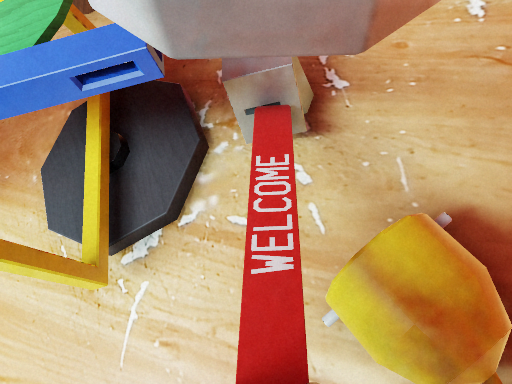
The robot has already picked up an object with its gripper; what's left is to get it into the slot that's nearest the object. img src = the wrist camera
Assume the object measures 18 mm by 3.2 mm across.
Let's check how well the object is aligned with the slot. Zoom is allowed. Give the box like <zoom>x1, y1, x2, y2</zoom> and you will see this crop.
<zoom>220, 80, 360, 220</zoom>
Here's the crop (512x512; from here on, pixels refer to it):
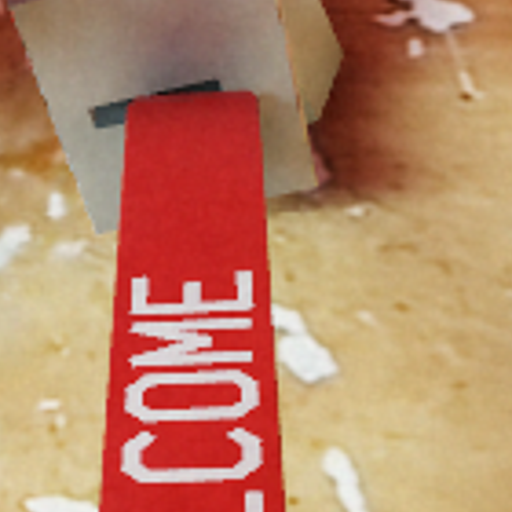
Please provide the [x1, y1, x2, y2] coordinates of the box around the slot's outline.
[87, 77, 225, 130]
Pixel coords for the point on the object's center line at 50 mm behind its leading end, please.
(192, 308)
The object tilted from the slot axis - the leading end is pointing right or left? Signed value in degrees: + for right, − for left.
+4
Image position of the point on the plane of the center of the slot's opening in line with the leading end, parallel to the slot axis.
(192, 94)
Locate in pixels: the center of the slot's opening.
(156, 104)
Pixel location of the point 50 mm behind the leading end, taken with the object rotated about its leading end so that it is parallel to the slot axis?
(225, 371)
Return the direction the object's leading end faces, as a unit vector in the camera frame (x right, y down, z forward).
[0.03, -0.64, 0.77]
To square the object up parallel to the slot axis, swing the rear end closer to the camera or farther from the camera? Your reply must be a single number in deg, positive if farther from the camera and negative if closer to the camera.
+12
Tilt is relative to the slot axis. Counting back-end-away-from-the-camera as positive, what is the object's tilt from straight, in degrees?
-12 degrees
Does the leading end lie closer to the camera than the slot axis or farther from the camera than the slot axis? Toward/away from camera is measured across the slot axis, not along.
closer
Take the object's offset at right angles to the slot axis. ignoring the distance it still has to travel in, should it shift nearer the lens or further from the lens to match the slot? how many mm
further from the lens, 1.1 mm
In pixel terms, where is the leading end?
(193, 96)
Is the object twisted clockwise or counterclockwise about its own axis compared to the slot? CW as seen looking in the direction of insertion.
clockwise
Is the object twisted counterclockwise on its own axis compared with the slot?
no
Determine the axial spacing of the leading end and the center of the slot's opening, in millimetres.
0.6 mm
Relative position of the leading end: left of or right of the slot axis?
right
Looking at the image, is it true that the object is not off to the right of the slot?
No
